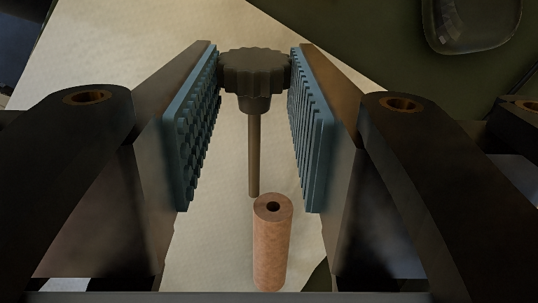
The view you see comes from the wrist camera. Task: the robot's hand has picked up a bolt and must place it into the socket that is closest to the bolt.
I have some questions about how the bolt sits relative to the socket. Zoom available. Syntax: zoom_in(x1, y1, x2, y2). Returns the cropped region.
zoom_in(210, 120, 310, 220)
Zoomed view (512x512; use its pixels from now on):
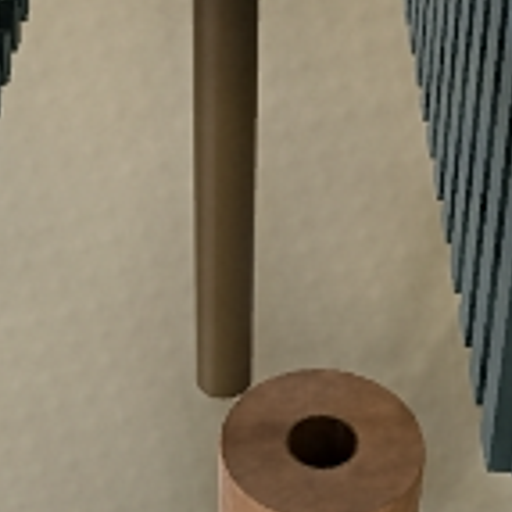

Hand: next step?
Shift the bolt 8.5 mm to the right and 2.1 mm nearer to the camera. Then push it straight in.
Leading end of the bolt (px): (224, 382)
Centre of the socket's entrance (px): (322, 441)
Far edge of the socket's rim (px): (321, 416)
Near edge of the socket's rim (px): (322, 468)
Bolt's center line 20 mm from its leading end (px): (224, 193)
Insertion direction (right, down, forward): [-0.03, 0.79, 0.61]
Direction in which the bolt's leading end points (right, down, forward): [-0.03, 0.81, 0.59]
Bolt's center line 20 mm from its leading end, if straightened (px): (223, 198)
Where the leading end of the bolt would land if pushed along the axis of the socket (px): (224, 421)
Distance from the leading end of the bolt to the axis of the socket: 8.7 mm
